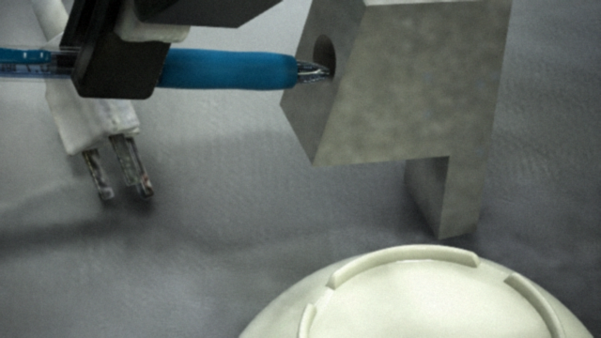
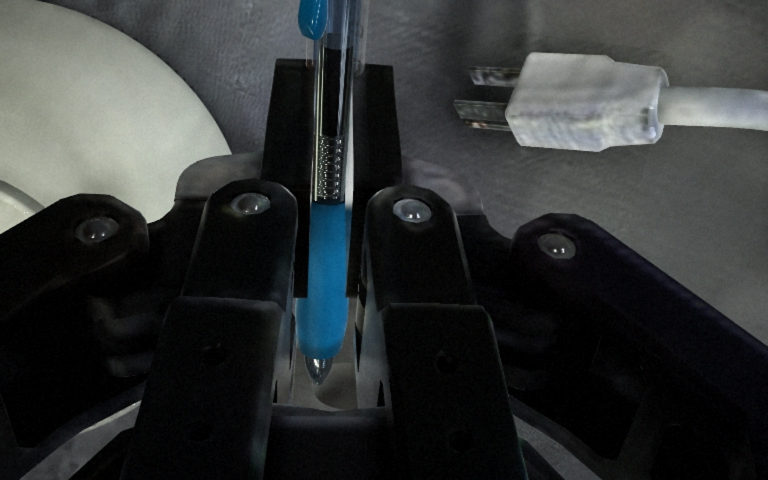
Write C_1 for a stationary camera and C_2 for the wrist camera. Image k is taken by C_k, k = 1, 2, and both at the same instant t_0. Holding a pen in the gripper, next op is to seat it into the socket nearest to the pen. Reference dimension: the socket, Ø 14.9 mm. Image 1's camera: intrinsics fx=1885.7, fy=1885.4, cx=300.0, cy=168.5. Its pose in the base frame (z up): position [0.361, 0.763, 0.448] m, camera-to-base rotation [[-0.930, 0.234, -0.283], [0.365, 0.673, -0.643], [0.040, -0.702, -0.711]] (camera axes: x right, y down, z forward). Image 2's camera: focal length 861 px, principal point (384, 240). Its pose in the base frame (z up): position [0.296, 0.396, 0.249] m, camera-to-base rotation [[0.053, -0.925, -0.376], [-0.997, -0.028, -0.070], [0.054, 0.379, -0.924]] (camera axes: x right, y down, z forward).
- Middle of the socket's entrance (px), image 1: (324, 60)
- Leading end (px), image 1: (327, 73)
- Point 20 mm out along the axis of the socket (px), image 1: (262, 63)
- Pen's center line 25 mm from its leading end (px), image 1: (250, 70)
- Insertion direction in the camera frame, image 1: [0.90, -0.08, 0.43]
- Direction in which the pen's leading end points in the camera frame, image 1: [0.88, 0.00, 0.48]
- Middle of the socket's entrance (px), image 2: (344, 385)
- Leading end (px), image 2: (317, 380)
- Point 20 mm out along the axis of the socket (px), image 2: (348, 317)
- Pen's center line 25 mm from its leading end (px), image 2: (321, 301)
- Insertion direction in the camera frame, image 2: [-0.06, 0.82, 0.57]
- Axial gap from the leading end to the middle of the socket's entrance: 2 mm
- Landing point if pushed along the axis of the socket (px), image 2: (317, 385)
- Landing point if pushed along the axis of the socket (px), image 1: (332, 73)

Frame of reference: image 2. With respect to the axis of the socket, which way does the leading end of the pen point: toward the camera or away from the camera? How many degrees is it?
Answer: 5.5 degrees away

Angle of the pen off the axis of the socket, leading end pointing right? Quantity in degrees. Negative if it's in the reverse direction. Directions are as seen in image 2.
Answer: -0.9

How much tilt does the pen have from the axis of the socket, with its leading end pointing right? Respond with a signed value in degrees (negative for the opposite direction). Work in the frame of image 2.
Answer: -0.9

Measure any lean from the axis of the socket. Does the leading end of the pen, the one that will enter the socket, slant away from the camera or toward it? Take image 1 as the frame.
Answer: away
